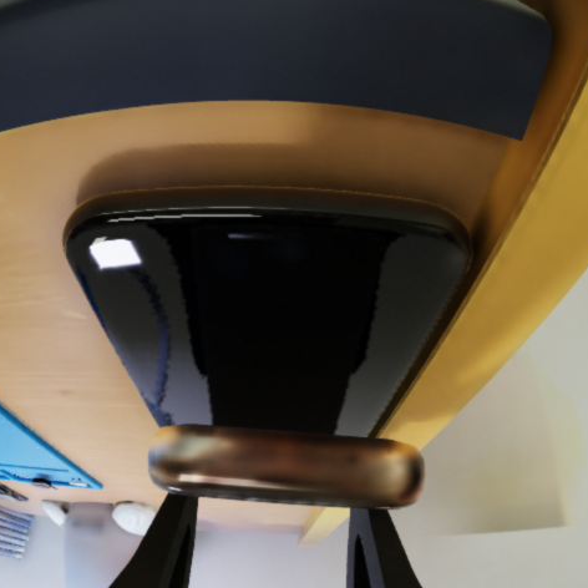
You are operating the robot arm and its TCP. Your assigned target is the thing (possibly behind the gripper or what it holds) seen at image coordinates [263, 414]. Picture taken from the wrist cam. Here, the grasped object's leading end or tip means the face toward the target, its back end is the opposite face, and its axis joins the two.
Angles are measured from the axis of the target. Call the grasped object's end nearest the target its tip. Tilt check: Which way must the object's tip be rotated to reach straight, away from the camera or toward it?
The tip must be rotated 13° away from the camera.

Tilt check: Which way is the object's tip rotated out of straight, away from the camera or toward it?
The tip is rotated 13° toward the camera.

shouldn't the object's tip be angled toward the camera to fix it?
no

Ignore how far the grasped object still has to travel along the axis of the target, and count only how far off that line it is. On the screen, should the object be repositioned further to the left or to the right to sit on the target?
It should be repositioned further to the left.

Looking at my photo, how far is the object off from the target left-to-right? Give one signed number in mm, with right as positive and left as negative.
+4.5 mm

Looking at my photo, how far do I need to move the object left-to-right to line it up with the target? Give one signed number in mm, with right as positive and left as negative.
-4.5 mm

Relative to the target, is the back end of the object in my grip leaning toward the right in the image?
No

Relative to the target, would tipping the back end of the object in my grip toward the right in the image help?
Yes
